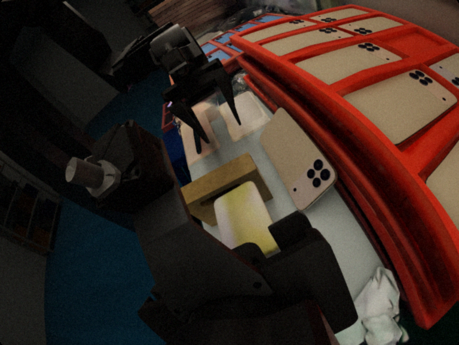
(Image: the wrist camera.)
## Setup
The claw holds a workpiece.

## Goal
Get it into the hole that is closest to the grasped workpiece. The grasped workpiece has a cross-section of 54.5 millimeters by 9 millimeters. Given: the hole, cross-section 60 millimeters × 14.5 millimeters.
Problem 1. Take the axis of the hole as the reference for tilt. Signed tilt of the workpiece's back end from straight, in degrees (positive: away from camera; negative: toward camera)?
-12°
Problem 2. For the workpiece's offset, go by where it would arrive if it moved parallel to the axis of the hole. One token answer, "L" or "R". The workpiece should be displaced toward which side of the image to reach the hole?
L
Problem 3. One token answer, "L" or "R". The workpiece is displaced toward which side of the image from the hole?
R
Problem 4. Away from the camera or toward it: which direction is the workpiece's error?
Toward the camera.
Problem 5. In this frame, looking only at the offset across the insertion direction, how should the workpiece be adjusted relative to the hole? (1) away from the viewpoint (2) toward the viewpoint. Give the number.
1
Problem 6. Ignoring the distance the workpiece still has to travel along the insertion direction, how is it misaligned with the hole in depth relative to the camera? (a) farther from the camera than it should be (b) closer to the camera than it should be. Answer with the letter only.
b
